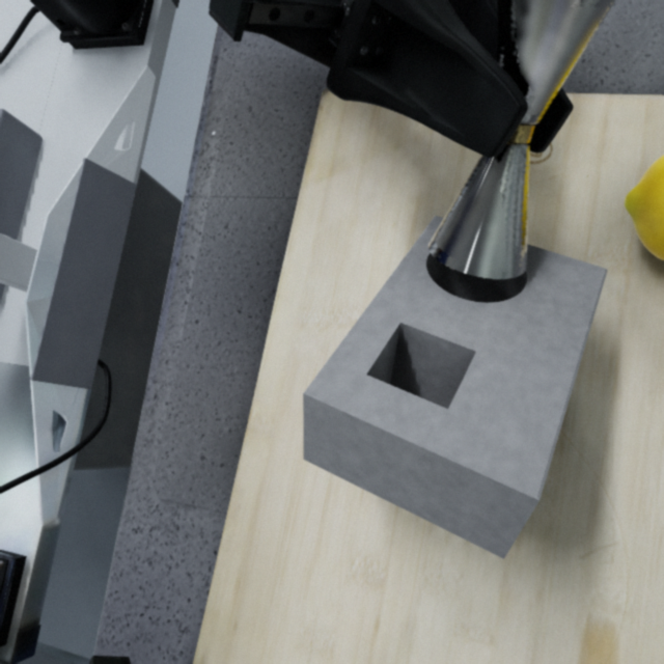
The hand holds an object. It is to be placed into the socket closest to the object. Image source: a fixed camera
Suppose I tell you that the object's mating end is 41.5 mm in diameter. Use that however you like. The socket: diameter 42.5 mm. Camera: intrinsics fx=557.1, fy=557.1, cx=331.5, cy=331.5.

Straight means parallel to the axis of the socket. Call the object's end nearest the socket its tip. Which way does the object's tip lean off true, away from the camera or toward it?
Toward
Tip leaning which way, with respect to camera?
Toward the camera.
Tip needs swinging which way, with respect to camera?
Away from the camera.
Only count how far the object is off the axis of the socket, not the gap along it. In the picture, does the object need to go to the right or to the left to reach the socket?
It needs to go to the right.
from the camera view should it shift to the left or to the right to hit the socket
to the right
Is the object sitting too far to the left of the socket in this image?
Yes
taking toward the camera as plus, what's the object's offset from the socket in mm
-1 mm
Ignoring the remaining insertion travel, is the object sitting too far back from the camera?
Yes.
